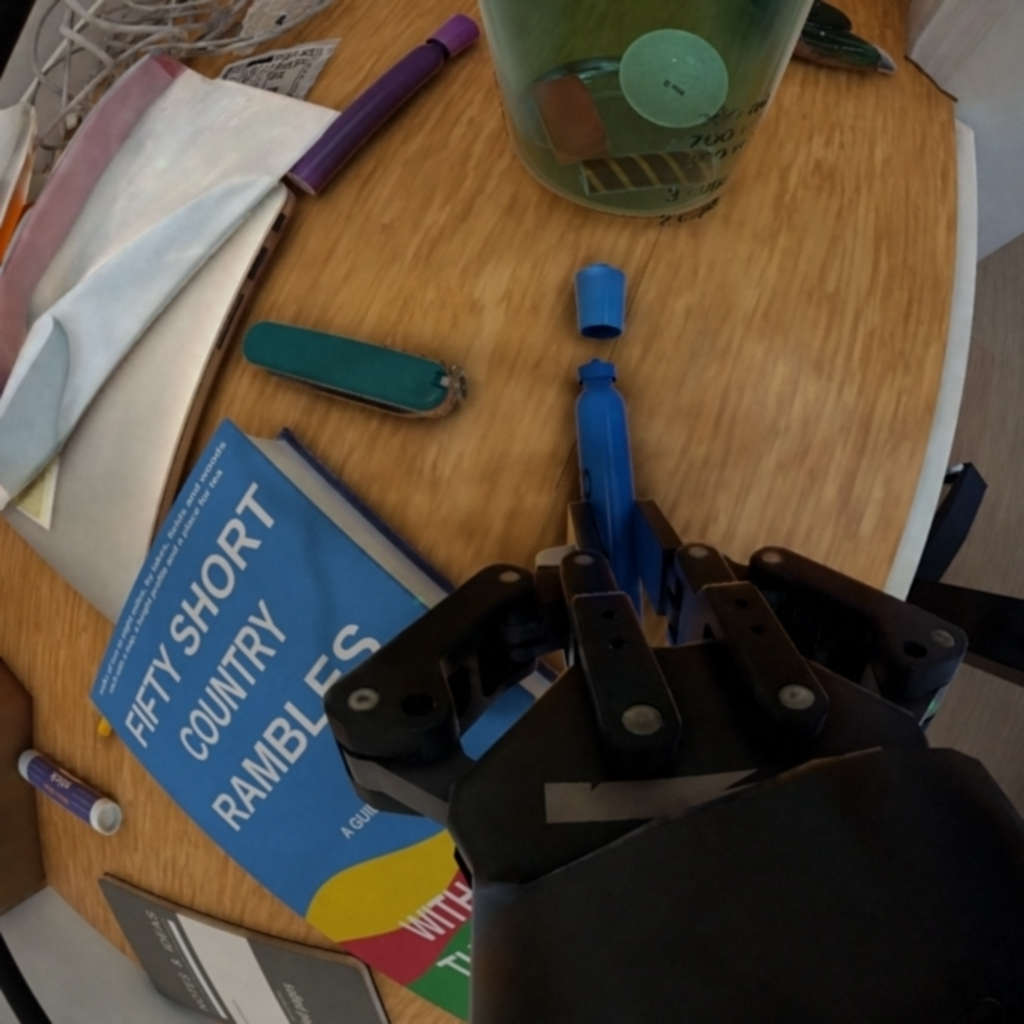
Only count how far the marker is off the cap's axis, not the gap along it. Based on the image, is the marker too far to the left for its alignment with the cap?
Yes
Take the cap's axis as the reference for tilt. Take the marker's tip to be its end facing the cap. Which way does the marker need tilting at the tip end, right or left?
Right
